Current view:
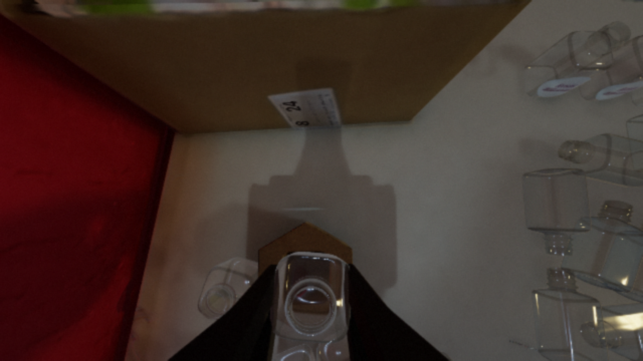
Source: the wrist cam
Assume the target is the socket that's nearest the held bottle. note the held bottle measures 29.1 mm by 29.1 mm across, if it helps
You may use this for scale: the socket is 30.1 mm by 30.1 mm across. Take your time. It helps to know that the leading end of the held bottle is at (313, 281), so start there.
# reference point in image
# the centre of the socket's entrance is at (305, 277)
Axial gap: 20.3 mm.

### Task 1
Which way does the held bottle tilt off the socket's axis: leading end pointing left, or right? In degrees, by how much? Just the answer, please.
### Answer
0.8 deg left

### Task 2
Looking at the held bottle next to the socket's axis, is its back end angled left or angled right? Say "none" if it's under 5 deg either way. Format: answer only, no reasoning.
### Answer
none

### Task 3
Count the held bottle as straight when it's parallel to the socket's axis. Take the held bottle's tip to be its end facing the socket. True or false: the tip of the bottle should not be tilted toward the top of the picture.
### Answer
False

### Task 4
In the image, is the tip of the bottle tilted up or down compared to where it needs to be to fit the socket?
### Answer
down

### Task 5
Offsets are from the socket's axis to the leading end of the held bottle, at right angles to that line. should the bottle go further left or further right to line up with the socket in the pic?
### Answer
further left

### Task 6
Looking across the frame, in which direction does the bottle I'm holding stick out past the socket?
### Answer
To the right.

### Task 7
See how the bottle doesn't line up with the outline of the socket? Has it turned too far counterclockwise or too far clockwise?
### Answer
clockwise

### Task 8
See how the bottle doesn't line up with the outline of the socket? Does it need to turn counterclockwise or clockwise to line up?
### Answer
counterclockwise

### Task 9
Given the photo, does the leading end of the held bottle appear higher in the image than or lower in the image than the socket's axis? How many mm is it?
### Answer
2.1 mm higher

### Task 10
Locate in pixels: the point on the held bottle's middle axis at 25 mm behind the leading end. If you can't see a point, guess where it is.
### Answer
(312, 290)

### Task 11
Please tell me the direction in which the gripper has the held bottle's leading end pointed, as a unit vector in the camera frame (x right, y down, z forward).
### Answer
[-0.02, 0.23, 0.97]

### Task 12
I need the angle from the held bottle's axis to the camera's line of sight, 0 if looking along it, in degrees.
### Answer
7.6

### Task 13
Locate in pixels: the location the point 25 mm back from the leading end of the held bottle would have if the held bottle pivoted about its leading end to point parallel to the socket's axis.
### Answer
(311, 295)

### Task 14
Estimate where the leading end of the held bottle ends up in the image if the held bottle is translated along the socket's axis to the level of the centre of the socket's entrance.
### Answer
(314, 273)
